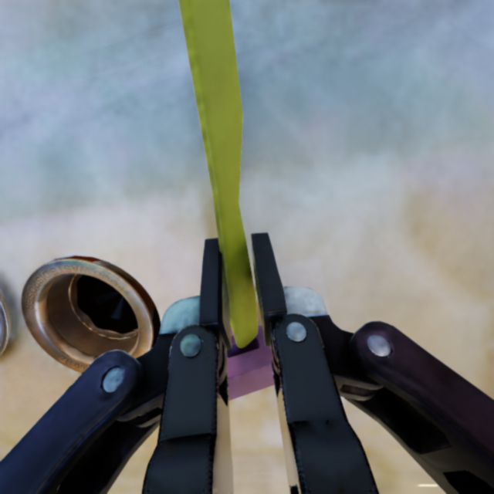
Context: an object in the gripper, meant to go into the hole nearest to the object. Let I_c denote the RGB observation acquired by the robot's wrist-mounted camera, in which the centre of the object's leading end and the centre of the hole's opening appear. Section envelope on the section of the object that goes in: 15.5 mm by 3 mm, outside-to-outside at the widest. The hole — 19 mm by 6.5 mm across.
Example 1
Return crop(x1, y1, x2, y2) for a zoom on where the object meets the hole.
crop(170, 250, 300, 380)
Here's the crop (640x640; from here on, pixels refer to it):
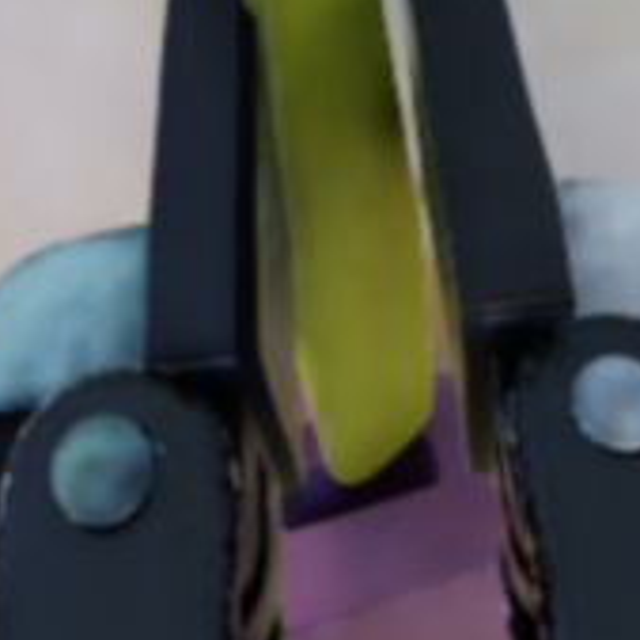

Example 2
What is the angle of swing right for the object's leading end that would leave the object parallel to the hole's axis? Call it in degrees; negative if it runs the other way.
0.7

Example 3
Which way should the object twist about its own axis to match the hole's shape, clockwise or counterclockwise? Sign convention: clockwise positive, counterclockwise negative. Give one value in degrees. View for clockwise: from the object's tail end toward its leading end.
27.6

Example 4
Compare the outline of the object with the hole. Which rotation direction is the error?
Counterclockwise

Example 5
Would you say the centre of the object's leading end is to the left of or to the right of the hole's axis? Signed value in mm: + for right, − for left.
3.6

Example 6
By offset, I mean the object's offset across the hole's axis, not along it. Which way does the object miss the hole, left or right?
right

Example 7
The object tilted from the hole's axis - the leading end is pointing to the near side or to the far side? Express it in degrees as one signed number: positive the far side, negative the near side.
-3.5

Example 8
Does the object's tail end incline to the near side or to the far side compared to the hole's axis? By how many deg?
Far side, 3.5°
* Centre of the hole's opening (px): (356, 481)
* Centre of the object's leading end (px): (384, 452)
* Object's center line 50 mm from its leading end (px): (332, 100)
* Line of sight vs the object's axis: 33.3°
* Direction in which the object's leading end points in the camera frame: [0.09, 0.82, 0.56]

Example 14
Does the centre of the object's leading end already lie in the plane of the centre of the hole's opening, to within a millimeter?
No
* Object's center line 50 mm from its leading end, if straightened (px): (331, 126)
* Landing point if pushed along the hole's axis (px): (388, 479)
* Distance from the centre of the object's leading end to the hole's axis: 3.6 mm
